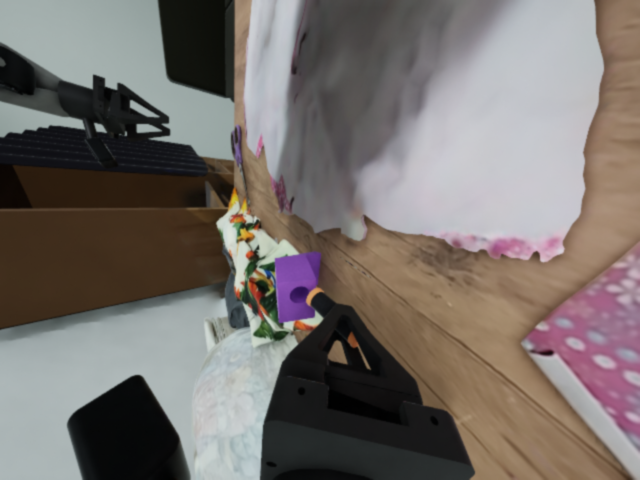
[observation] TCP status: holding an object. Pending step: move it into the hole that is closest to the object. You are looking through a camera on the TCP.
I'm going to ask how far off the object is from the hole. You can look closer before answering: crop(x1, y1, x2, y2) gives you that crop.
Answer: crop(280, 250, 380, 350)
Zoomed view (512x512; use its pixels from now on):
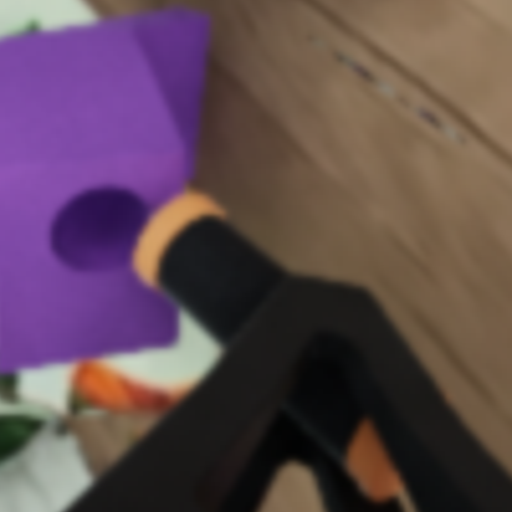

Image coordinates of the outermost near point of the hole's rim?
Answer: (87, 189)

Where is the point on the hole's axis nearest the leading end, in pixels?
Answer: (106, 248)

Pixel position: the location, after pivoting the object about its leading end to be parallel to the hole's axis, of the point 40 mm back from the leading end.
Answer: (231, 395)

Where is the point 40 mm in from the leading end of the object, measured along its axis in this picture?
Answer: (330, 375)

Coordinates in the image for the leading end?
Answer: (172, 235)

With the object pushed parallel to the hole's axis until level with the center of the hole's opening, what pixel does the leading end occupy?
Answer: (165, 217)

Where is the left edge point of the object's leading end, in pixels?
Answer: (133, 268)

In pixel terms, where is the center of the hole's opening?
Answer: (101, 230)

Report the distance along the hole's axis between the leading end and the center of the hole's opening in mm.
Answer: 5.6 mm

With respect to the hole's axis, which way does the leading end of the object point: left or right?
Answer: left

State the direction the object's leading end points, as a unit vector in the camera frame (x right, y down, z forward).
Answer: [-0.67, -0.39, 0.63]

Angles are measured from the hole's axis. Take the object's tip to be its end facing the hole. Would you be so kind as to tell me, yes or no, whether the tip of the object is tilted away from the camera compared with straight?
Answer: No

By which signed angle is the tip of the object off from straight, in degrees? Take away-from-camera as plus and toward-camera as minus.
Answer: -15°
